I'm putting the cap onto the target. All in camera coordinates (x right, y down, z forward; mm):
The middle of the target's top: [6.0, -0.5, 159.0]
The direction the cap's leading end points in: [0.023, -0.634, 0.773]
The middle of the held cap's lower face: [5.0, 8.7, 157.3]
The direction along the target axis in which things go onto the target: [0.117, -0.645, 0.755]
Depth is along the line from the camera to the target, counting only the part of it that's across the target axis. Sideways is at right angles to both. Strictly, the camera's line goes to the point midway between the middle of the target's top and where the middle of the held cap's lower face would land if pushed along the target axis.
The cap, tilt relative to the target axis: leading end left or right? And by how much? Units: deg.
Left, 5°
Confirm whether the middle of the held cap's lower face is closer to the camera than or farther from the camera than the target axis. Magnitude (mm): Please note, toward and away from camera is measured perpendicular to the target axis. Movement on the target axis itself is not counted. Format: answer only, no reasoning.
Farther, 5.9 mm
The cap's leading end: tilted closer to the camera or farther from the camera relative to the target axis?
Farther
